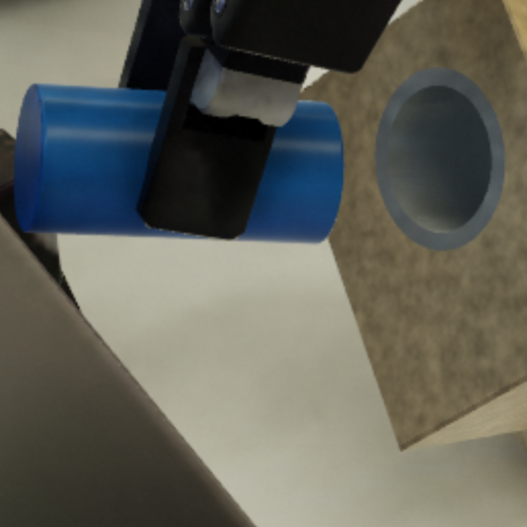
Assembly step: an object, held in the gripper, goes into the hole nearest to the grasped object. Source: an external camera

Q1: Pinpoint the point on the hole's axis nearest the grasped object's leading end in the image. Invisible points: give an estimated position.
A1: (323, 163)
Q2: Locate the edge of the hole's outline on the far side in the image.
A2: (386, 161)
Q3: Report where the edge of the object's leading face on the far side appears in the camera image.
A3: (299, 176)
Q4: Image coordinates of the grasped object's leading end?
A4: (321, 173)
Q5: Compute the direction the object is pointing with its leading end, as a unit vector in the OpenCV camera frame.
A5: [0.94, 0.07, 0.35]
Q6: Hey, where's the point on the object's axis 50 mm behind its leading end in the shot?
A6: (78, 161)
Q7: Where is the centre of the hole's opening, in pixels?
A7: (438, 158)
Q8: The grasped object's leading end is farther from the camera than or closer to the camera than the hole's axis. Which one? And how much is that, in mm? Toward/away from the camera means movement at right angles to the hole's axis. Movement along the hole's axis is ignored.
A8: Farther, 0.7 mm
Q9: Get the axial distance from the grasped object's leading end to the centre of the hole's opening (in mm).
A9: 33.2 mm
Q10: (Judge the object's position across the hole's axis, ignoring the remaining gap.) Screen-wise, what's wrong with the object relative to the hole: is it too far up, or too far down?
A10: It's too far down on the screen.
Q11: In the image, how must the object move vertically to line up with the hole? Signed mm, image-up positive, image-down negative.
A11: +1.9 mm
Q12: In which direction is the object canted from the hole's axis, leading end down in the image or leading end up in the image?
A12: Down
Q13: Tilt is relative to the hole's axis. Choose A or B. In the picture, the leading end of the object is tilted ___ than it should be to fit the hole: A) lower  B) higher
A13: A
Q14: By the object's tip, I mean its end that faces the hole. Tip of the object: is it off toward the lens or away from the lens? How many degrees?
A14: Toward the lens, 24°
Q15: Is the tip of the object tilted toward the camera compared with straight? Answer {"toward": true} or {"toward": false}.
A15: {"toward": true}
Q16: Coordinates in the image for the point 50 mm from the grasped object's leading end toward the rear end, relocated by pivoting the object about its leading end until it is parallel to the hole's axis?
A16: (124, 182)
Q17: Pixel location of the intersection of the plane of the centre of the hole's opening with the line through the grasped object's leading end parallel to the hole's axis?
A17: (436, 167)
